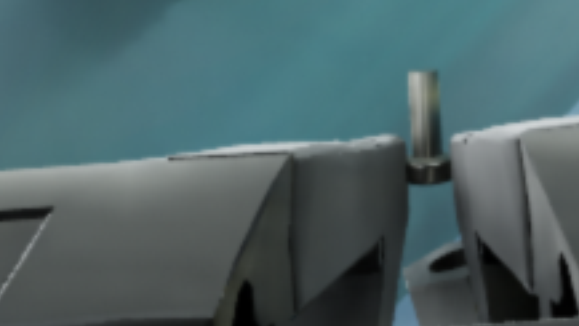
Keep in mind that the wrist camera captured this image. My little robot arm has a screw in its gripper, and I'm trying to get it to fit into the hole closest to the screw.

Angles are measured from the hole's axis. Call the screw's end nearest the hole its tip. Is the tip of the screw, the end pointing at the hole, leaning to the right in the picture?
No
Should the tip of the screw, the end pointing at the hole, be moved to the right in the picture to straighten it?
Yes
